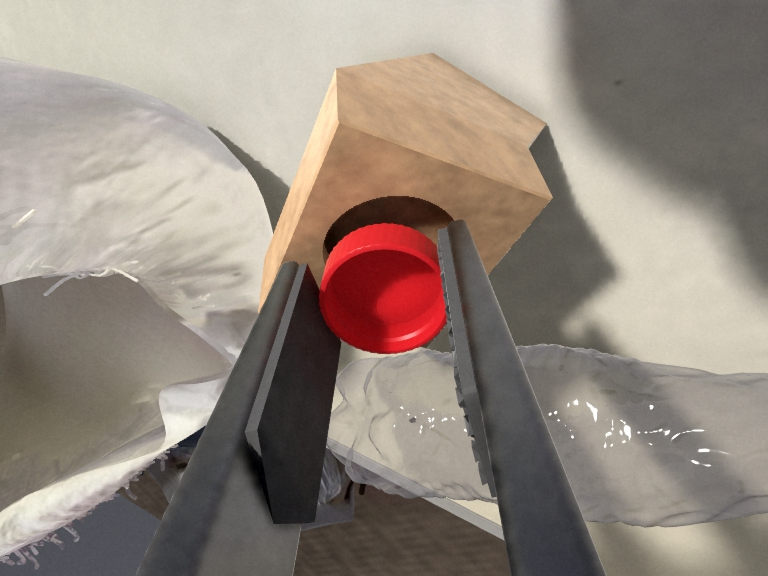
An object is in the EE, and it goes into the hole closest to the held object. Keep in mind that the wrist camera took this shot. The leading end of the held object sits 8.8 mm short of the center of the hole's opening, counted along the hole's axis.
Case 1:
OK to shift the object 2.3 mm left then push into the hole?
No. That move goes the wrong way. Swing the object's rear end 4 degrees right and 16 degrees away from the camera, pivoting on its leading end. Move the object 2.3 mm right. Then push it straight in.
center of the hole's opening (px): (392, 252)
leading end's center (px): (386, 277)
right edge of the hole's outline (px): (461, 243)
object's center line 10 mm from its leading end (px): (385, 300)
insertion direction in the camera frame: [-0.08, -0.74, 0.67]
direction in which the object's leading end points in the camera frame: [0.02, -0.54, 0.84]
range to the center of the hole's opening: 12.9 cm
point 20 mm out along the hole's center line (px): (400, 311)
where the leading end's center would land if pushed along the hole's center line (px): (383, 252)
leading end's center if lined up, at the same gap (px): (395, 276)
